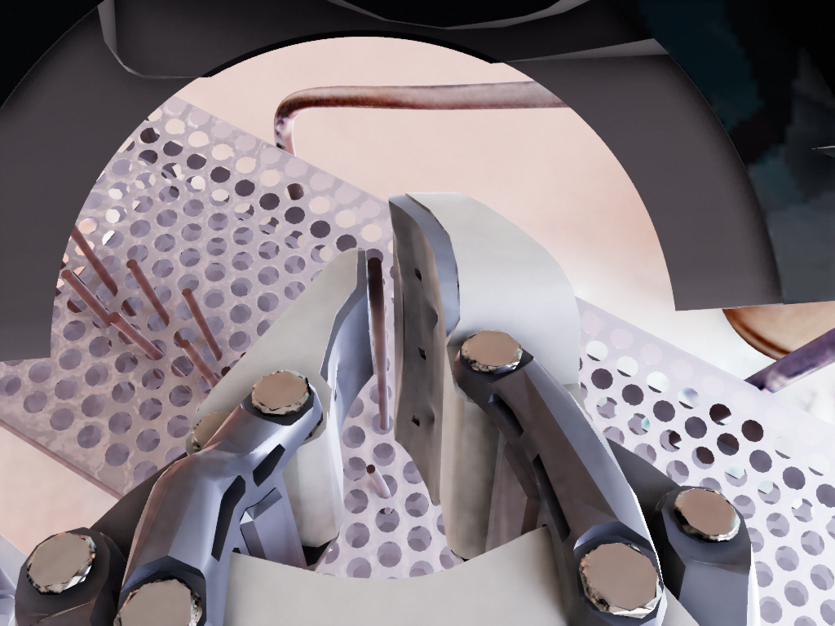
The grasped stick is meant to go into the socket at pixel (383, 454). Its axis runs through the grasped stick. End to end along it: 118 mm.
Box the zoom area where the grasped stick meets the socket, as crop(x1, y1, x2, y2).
crop(320, 360, 460, 500)
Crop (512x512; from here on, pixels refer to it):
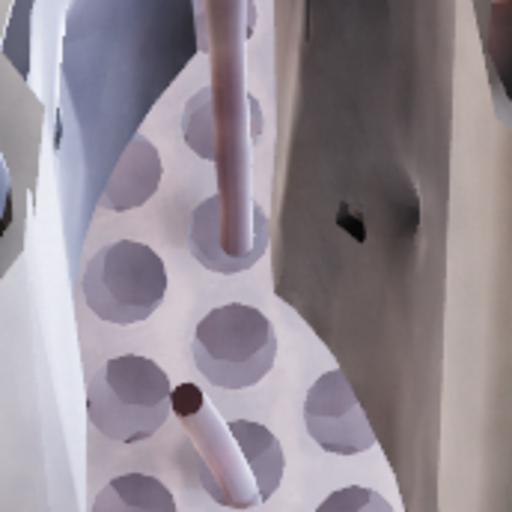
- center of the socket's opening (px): (234, 346)
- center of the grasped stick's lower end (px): (236, 240)
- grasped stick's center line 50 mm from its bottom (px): (226, 70)
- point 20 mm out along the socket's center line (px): (232, 297)

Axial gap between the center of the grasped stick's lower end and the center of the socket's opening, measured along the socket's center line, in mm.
Unclear when looking along the axis: about 0 to 11 mm. A look from the side would help.
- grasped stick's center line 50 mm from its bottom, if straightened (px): (230, 74)
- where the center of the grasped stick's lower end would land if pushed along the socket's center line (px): (237, 251)

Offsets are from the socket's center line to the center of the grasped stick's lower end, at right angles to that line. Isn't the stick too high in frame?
Yes

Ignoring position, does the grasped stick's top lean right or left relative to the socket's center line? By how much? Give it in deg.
0 degrees
